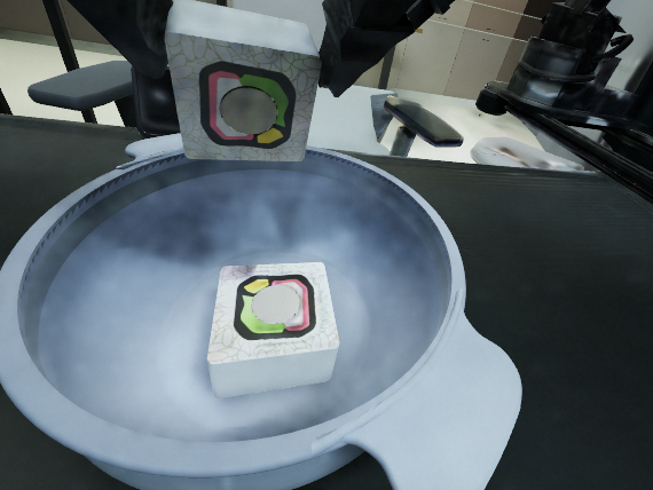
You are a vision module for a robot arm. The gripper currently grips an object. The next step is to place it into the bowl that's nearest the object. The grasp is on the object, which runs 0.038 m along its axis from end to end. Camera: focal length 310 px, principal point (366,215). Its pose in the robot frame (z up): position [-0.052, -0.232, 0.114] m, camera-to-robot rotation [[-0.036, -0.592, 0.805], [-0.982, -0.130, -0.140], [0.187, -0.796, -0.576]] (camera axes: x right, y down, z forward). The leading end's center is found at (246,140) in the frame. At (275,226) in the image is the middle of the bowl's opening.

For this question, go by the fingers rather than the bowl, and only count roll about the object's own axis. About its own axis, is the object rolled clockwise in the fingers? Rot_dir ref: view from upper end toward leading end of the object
No
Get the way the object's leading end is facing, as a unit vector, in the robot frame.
[0.22, 0.10, -0.97]
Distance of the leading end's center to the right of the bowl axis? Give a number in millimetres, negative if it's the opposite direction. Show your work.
Leading end at (246,140), bowl at (275,226)
Gap along the axis ≈ 12.6 mm
Pushed straight in, it lands at (247,171)
Its miss has a component of 26.4 px to the left
Scale that way ≈ 3.09 px/mm
Offset = 26.4 / 3.09 = 8.5 mm
Final answer: -8.5
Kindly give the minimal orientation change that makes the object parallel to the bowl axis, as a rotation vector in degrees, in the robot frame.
[-6, 13, 0]
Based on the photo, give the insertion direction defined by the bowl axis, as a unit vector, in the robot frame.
[0.00, 0.00, -1.00]
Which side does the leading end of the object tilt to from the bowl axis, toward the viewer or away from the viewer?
Away
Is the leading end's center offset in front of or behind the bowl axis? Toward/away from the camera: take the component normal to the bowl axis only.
Behind
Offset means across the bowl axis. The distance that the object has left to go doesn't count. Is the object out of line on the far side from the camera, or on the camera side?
On the far side from the camera, 33.2 mm.
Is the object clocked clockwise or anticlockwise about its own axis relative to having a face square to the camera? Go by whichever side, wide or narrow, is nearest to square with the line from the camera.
Anticlockwise
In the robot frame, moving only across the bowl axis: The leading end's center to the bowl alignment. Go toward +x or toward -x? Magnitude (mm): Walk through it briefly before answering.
Move to the right ≈ 8.6 mm, along [0.23, -0.97, 0.00]
Move away from the viewer ≈ -33.2 mm, along [0.97, 0.23, 0.00]
x: 8.6 × 0.23 + -33.2 × 0.97 = -30.2 mm
Final answer: 30.2 mm -x
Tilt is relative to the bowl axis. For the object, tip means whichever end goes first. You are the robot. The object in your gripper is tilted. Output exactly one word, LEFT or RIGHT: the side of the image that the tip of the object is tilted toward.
LEFT
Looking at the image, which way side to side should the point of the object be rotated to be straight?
Right
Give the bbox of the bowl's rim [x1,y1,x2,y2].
[16, 146, 448, 439]
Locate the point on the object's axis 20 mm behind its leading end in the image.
(247,88)
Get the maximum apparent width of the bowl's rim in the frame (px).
435
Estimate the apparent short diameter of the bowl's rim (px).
293
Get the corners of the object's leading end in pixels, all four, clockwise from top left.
(187,118), (294,125), (303,161), (185,159)
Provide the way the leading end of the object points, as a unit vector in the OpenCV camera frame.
[-0.29, 0.63, 0.72]
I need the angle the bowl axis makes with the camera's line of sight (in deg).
51
